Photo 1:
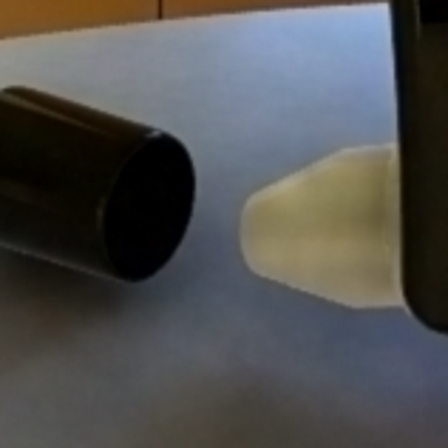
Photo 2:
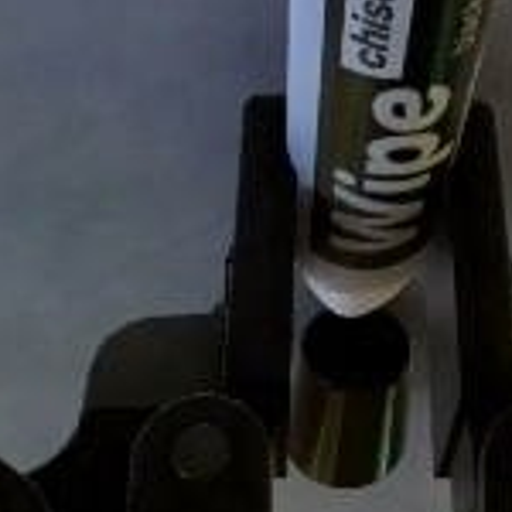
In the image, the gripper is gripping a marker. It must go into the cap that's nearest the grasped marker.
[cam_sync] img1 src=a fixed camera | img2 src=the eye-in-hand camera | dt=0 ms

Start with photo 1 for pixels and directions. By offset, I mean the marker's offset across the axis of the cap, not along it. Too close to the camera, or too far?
Too far.

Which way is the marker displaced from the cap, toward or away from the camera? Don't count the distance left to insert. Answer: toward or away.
away

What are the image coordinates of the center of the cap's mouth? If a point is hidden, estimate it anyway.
(151, 209)

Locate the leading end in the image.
(261, 233)

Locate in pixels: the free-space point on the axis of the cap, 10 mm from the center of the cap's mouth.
(230, 233)

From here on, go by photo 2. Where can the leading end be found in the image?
(351, 289)

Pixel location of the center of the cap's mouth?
(356, 345)

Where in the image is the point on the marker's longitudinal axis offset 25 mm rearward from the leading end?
(363, 204)

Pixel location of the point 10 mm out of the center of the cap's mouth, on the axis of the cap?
(363, 300)

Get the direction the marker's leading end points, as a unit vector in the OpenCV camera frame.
[-0.11, 0.55, 0.83]

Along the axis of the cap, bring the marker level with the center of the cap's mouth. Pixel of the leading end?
(344, 345)

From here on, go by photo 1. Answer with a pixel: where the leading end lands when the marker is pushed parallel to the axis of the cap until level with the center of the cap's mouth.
(162, 204)
